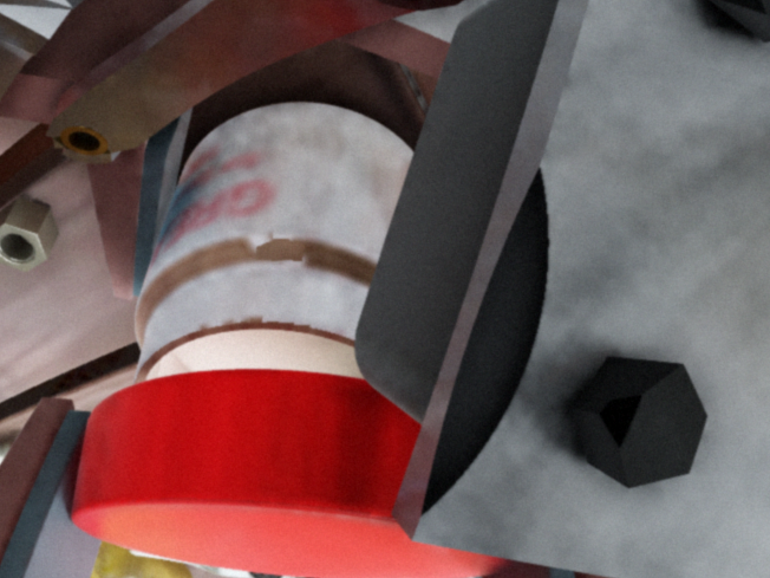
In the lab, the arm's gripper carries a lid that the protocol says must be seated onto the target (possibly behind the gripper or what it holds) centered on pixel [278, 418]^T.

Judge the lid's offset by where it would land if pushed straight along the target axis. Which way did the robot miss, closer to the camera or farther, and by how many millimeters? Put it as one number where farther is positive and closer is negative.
-20.2 mm
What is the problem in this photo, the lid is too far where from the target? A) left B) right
B
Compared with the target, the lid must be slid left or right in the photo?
Left
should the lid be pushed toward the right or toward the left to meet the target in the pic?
toward the left
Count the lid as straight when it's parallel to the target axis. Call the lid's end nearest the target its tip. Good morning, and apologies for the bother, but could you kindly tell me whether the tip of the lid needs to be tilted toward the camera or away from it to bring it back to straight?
Away
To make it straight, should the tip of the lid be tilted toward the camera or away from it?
The tip should be tilted 11° away from the camera.
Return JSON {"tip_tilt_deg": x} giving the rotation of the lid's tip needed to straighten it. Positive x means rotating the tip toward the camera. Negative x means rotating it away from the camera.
{"tip_tilt_deg": -11}
